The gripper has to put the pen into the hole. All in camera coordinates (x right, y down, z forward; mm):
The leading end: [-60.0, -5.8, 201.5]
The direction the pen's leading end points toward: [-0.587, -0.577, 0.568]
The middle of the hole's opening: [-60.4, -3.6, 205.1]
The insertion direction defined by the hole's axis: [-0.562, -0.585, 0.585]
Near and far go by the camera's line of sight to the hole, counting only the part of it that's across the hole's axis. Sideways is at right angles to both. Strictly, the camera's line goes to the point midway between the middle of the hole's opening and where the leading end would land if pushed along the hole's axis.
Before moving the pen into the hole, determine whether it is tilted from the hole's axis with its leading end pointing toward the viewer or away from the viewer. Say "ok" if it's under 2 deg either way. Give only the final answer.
ok
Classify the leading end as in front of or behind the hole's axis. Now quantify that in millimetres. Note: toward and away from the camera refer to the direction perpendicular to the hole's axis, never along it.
in front, 4 mm
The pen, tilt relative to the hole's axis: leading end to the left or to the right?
left
